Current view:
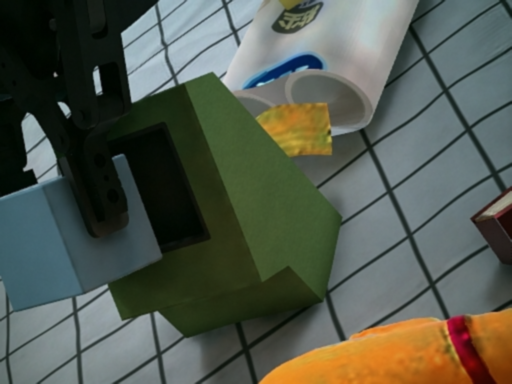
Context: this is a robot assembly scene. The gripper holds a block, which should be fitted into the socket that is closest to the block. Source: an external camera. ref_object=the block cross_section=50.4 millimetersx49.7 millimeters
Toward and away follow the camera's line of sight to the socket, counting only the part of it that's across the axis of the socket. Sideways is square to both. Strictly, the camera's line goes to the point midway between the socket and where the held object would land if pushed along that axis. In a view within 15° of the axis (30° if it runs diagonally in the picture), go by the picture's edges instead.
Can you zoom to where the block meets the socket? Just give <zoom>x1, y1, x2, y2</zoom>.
<zoom>10, 10, 320, 320</zoom>
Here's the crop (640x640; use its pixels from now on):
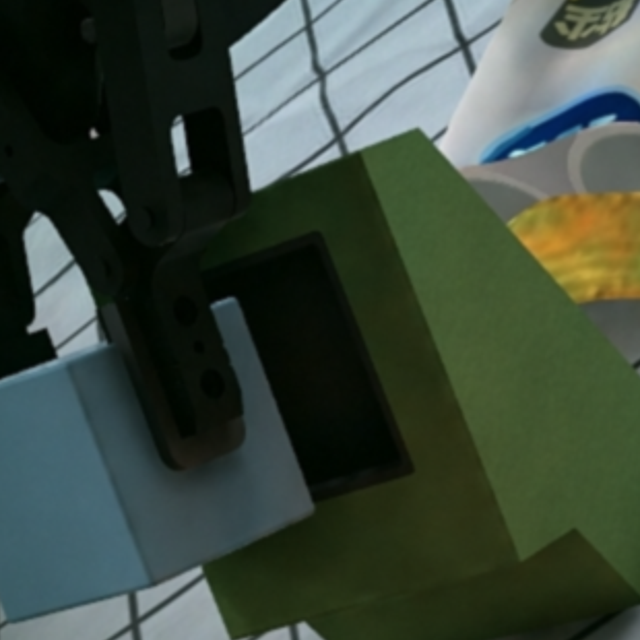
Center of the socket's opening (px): (271, 382)
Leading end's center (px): (204, 426)
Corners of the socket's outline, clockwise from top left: (143, 303), (314, 239), (403, 464), (229, 518)
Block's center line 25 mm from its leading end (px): (123, 459)
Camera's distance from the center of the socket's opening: 64.0 cm
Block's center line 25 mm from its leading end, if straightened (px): (135, 459)
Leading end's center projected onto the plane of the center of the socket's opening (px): (217, 420)
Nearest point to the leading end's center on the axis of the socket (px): (258, 388)
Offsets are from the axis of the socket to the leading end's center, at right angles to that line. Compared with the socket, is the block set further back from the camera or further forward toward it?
Further back
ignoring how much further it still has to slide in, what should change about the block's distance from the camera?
make it closer
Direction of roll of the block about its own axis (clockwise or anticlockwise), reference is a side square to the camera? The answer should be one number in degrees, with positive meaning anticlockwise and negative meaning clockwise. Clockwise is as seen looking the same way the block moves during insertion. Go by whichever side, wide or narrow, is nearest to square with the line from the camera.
-3
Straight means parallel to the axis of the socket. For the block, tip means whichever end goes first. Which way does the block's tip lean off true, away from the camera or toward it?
Toward
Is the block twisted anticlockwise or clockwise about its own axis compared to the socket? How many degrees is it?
0°
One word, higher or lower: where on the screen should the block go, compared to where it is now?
higher
